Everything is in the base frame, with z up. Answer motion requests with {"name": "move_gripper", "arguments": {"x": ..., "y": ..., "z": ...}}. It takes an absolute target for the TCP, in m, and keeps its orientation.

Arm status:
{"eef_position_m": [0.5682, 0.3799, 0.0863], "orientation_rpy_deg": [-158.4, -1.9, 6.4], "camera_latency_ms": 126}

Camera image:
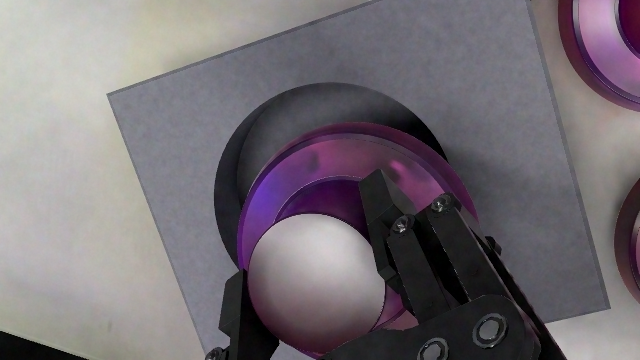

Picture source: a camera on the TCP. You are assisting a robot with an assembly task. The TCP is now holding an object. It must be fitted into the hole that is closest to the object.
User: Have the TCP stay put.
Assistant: {"name": "move_gripper", "arguments": {"x": 0.5682, "y": 0.3799, "z": 0.0863}}
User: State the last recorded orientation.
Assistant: [-158.4, -1.9, 6.4]
